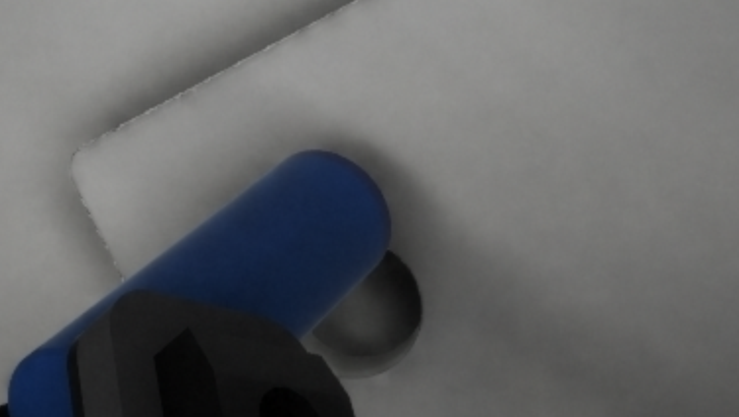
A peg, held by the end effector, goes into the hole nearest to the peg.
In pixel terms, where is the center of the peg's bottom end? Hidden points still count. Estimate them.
[328, 213]
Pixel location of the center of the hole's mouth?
[349, 307]
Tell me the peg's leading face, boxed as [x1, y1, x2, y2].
[266, 148, 393, 277]
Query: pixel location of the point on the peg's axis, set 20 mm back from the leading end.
[244, 287]
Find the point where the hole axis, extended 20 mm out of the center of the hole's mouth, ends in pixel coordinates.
[332, 336]
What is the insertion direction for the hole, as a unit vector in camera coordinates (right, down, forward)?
[0.21, -0.01, 0.98]
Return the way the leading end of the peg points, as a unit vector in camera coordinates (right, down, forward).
[0.52, -0.31, 0.80]
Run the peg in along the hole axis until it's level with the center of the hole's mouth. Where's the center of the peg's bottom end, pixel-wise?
[334, 208]
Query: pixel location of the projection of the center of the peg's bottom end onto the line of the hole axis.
[343, 317]
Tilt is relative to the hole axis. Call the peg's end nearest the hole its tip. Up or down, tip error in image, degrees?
Up 18°
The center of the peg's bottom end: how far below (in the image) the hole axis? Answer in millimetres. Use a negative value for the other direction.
-12
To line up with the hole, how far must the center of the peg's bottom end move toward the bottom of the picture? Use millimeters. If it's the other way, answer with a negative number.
12
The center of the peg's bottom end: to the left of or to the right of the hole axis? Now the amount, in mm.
left, 2 mm
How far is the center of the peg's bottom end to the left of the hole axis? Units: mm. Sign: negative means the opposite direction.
2
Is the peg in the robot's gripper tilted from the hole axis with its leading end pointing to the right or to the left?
right
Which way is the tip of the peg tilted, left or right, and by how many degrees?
Right, 20 degrees
